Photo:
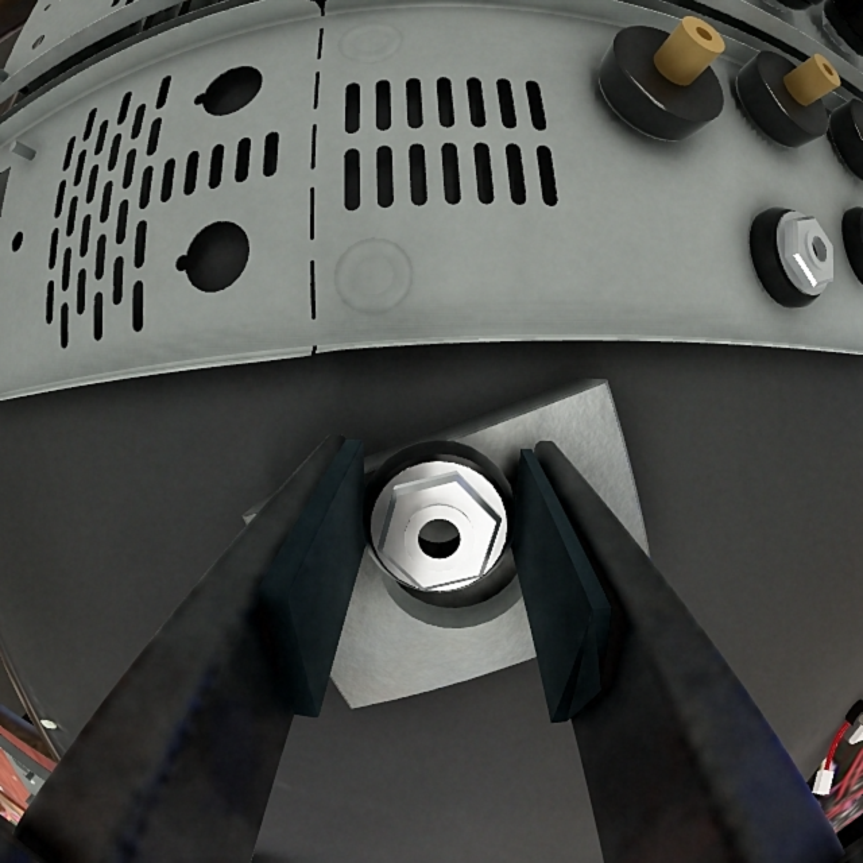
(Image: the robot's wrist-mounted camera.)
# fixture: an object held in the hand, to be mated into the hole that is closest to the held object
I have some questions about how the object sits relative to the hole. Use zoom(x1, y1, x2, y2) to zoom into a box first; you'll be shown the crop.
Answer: zoom(140, 300, 630, 790)
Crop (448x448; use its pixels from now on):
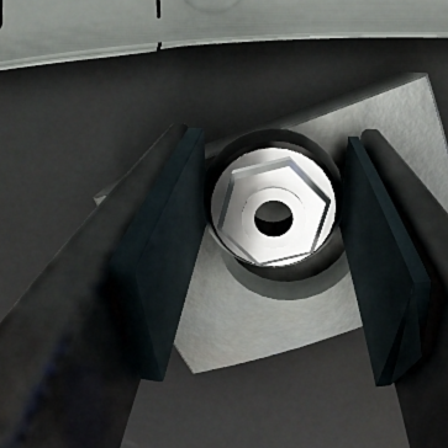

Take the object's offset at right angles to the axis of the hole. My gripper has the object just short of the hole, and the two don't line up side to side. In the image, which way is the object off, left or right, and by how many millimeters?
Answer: Left, 2.7 mm

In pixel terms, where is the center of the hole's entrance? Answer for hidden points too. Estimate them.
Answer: (291, 240)

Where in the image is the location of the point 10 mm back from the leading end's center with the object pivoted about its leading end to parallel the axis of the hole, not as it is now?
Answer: (274, 213)

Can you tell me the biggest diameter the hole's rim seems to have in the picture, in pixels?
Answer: 145

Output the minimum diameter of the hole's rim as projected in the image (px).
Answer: 128

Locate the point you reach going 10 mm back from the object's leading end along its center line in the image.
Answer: (273, 210)

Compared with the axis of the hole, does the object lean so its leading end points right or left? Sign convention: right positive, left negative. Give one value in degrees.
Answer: +1

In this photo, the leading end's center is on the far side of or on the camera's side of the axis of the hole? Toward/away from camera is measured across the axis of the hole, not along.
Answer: camera's side

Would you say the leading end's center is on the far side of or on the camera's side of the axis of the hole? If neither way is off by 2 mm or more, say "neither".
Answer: camera's side

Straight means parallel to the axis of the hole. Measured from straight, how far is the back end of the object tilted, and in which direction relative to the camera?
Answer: 4°, toward the camera

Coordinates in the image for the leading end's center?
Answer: (272, 196)

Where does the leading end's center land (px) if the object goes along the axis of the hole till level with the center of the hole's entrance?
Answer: (272, 193)

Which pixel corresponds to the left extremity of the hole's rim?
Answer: (219, 250)

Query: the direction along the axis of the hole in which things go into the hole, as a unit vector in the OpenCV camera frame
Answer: [-0.02, -0.14, 0.99]

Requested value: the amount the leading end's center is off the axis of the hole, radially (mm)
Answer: 12.4
